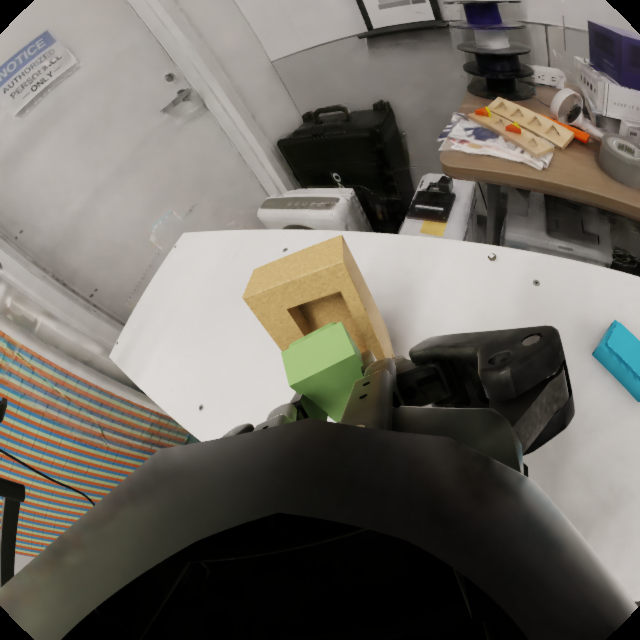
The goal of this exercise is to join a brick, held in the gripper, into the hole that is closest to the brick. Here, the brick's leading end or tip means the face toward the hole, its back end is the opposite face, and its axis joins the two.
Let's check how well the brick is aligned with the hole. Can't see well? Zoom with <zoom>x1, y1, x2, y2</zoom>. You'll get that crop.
<zoom>210, 200, 450, 440</zoom>
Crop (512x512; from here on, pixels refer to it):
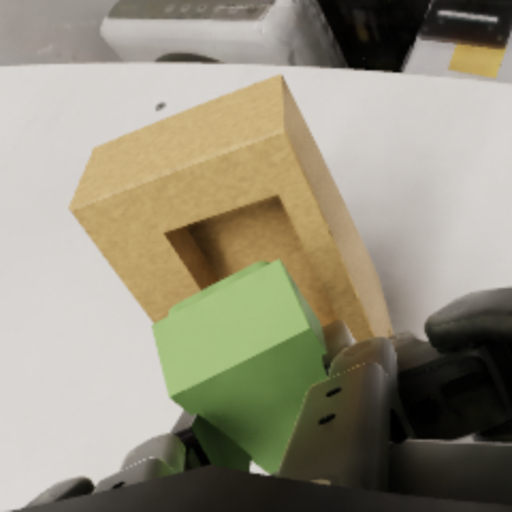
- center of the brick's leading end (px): (262, 341)
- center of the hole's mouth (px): (266, 297)
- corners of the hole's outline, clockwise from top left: (163, 232), (278, 194), (353, 351), (257, 376)
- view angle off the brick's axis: 56°
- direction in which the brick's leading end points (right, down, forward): [-0.27, -0.69, 0.67]
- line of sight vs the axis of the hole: 45°
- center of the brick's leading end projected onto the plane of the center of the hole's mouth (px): (262, 285)
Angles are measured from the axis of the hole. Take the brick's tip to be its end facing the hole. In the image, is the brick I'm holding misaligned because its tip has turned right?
No
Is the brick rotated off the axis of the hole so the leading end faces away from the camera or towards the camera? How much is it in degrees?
towards, 6°
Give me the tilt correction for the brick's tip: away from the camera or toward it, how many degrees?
Away from the camera, 6°
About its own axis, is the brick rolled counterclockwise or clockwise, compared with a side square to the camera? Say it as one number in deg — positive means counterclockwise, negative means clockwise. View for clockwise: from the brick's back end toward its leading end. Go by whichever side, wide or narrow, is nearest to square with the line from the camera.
+11
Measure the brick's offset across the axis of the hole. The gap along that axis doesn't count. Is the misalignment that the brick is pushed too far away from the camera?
No
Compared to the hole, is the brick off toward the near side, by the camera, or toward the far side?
Toward the near side, 5.0 mm.
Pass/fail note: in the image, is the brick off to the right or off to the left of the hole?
Off to the left
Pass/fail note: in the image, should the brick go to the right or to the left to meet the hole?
To the right
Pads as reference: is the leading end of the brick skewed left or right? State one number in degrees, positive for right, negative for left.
-1
